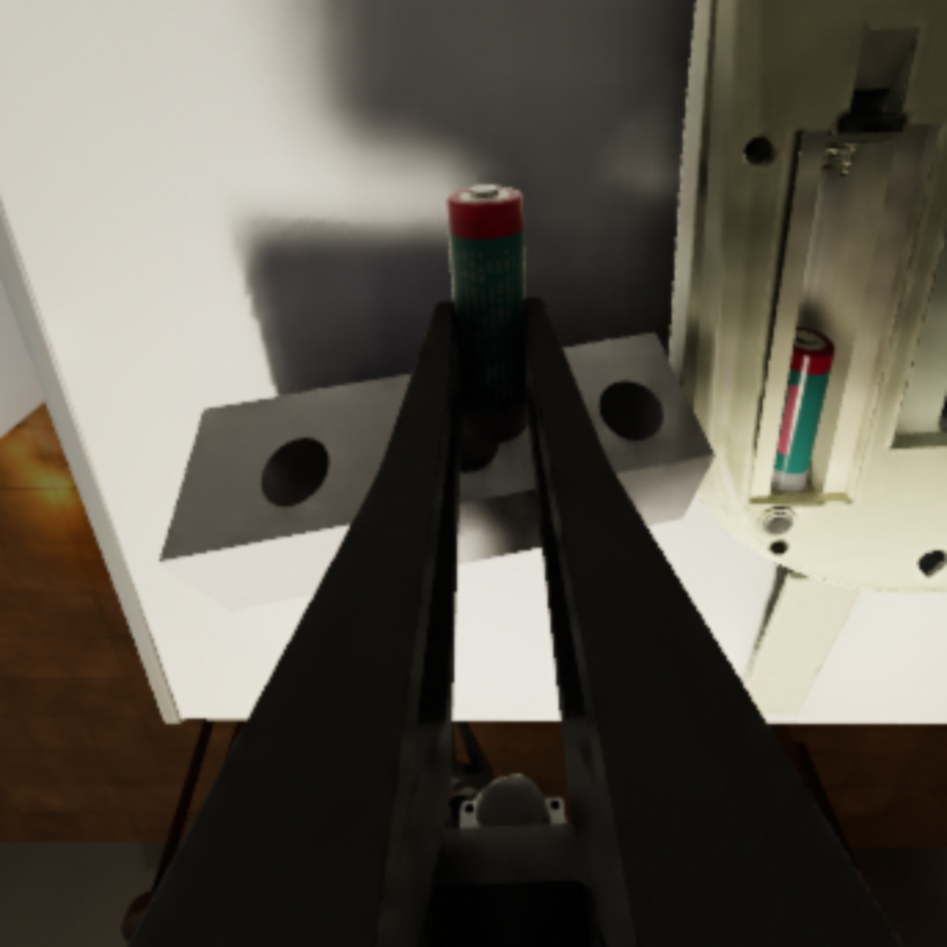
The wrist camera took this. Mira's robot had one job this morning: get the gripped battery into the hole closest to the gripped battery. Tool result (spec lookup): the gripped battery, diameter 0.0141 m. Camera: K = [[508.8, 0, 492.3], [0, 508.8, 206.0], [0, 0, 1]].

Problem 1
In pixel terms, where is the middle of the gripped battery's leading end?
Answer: (495, 421)

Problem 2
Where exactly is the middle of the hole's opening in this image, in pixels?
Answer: (468, 439)

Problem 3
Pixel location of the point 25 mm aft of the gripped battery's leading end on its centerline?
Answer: (490, 313)

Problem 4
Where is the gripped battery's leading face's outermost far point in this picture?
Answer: (490, 400)

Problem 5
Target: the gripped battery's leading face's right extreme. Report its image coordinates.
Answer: (528, 417)

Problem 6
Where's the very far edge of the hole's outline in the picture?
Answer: (464, 409)

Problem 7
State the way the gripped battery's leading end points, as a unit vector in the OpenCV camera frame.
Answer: [0.04, 0.96, 0.28]

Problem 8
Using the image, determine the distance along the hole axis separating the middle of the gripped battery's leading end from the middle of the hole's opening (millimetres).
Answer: 20.7

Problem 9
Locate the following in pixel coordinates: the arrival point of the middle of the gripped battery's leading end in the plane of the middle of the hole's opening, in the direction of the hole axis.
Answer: (499, 464)

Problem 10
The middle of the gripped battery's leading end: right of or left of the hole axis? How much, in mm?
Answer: 6.7 mm right

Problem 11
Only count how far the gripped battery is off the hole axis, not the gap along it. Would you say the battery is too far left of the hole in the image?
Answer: No

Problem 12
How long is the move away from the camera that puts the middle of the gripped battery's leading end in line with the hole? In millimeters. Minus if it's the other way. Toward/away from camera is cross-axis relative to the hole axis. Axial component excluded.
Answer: +7.2

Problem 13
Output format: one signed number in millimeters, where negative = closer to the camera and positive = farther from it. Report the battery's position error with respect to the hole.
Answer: -7.2

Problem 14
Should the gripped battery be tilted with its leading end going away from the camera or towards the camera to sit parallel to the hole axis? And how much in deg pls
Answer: 24.1° away

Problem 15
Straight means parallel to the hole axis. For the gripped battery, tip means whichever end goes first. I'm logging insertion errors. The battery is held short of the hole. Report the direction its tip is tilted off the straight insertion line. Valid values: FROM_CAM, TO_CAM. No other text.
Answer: TO_CAM

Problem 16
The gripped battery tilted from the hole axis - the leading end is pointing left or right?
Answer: Left
